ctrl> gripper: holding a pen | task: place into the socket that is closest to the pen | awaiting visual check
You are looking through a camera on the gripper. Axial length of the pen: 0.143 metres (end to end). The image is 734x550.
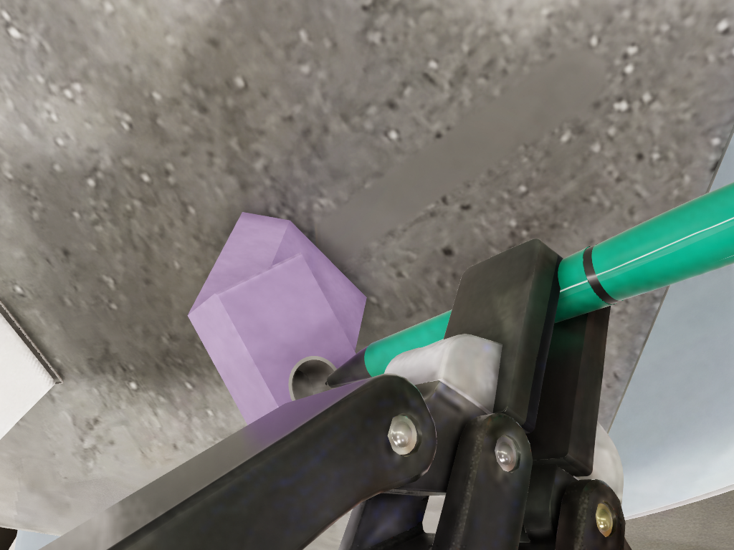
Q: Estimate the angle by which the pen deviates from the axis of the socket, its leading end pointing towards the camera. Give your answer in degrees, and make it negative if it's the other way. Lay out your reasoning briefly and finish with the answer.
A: If it were straight, the pen would be seen about 28° from end-on
It's seen about 38° from end-on
Its tail end leans 38 - 28 = 10° farther from the camera, so its leading end points closer to the camera
=> 10

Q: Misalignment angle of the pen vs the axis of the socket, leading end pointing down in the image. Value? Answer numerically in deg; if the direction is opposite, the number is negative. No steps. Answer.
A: 4

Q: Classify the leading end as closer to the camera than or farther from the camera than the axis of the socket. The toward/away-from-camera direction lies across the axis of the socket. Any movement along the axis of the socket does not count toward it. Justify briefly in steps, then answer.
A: Leading end at (326, 383), socket at (315, 385)
Gap along the axis ≈ 1.7 mm
Pushed straight in, it lands at (324, 384)
Its miss has a component of 8.7 px farther from the camera
Scale that way ≈ 3.15 px/mm
Offset = 8.7 / 3.15 = 2.8 mm
=> Farther
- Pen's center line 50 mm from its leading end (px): (453, 333)
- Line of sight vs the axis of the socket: 27°
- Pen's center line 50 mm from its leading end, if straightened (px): (430, 355)
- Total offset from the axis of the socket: 2.8 mm
